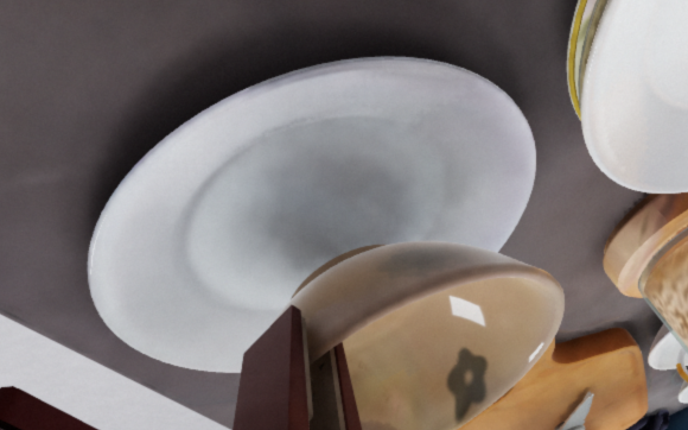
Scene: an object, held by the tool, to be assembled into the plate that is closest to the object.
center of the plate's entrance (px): (327, 254)
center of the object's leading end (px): (351, 293)
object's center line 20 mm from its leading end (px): (372, 332)
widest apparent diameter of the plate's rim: 453 px
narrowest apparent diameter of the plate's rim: 266 px
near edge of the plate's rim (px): (261, 95)
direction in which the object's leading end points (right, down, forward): [-0.38, -0.65, 0.66]
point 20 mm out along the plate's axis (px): (344, 296)
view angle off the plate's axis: 55.7°
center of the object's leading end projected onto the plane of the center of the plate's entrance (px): (346, 282)
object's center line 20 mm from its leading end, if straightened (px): (368, 335)
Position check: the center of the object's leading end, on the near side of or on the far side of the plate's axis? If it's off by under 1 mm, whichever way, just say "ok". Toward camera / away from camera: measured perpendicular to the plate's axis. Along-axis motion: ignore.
far side
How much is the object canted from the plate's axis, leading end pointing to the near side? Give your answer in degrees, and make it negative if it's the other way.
-0.8
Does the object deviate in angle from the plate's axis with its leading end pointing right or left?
left
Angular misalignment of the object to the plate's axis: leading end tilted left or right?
left
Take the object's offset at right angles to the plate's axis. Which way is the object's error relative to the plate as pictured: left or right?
Right
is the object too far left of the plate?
no
